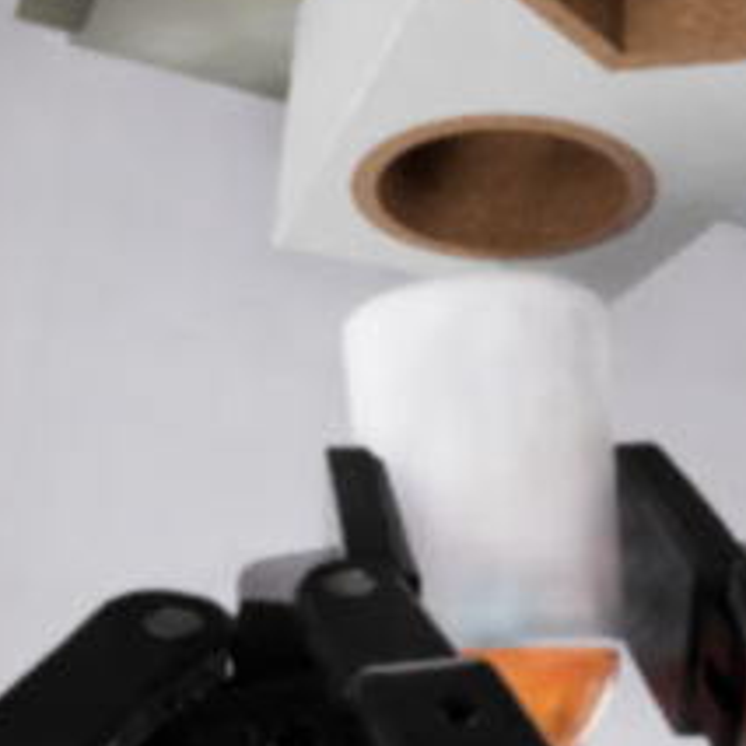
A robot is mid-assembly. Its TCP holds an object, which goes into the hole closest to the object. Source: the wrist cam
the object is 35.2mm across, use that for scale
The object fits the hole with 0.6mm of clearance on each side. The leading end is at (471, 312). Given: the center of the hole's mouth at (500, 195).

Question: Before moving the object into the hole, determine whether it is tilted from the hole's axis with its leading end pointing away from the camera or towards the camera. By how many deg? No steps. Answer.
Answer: towards, 5°

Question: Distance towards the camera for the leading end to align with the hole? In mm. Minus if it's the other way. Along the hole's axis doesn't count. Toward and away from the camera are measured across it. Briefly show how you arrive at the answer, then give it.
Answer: Leading end at (471, 312), hole at (500, 195)
Gap along the axis ≈ 22.0 mm
Pushed straight in, it lands at (479, 169)
Its miss has a component of 25.3 px towards the camera
Scale that way ≈ 3.45 px/mm
Offset = 25.3 / 3.45 = 7.3 mm
So: -7.3

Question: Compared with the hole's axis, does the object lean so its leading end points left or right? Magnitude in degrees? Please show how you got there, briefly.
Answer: Leading end at (471, 312)
30 mm back along its center line: (488, 530)
If it were straight, that would be at (459, 526)
The difference has a component of 29.3 px right
At about 7.85 px/mm, that's 29.3 / 7.85 = 3.7 mm
Its rear end leans asin(3.7 / 30) = 7° that way, so its leading end points left
So: left, 7°

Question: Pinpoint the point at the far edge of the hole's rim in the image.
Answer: (496, 250)

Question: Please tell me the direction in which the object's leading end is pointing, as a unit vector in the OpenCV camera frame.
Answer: [-0.03, -0.97, 0.25]
